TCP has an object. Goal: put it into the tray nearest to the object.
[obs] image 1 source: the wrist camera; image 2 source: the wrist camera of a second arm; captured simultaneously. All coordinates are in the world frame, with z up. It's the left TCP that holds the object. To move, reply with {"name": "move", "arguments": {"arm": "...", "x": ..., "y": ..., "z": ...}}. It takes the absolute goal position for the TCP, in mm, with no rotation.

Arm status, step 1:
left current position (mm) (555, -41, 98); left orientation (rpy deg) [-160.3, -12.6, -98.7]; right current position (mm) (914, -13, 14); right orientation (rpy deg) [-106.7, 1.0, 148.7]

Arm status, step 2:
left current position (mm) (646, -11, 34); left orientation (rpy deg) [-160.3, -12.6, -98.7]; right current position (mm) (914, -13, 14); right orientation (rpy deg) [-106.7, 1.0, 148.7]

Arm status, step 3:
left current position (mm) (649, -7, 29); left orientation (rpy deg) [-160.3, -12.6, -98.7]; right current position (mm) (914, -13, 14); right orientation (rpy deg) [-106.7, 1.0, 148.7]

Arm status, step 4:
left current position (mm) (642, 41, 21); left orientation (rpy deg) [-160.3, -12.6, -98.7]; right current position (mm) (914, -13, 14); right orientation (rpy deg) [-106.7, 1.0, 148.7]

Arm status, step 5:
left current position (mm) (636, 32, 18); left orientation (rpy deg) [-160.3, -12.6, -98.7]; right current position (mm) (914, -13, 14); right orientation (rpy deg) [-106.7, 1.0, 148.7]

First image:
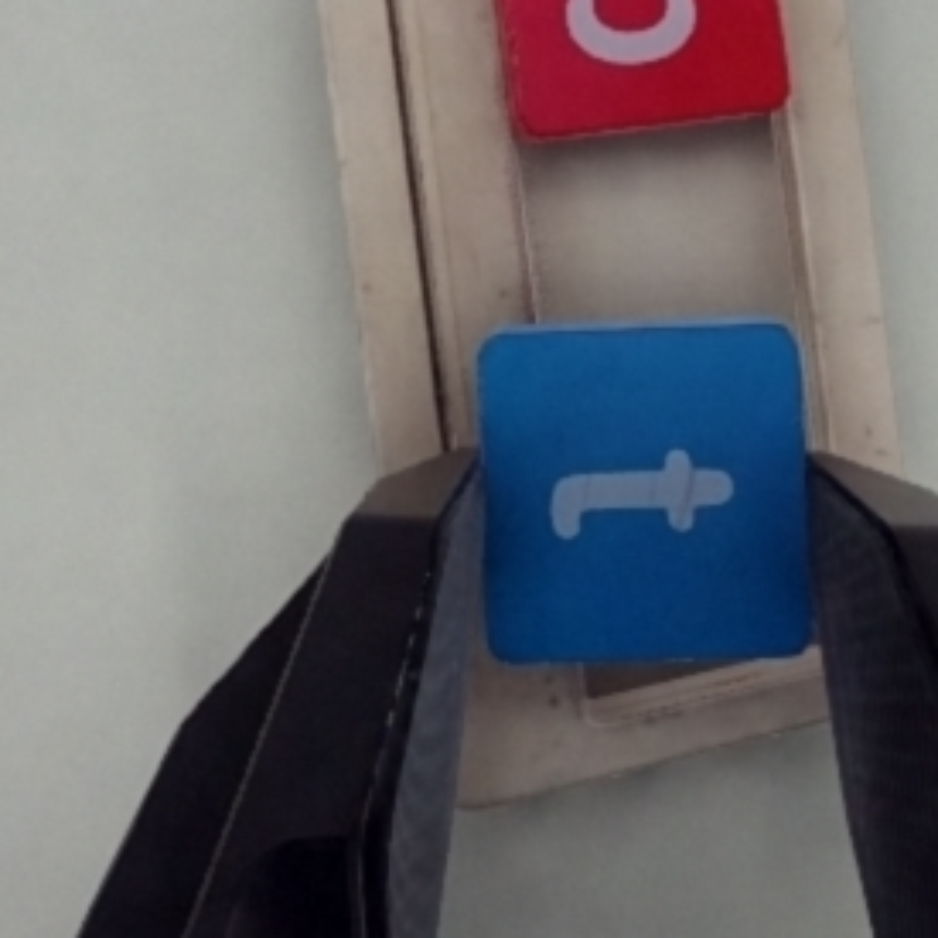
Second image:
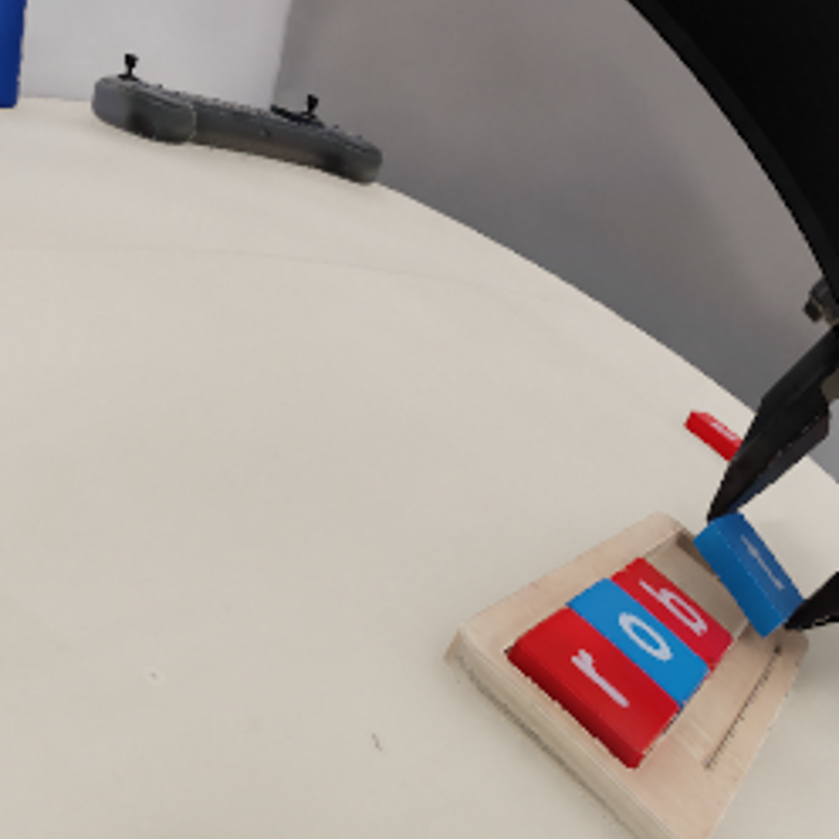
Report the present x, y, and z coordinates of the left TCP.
(636, 32, 18)
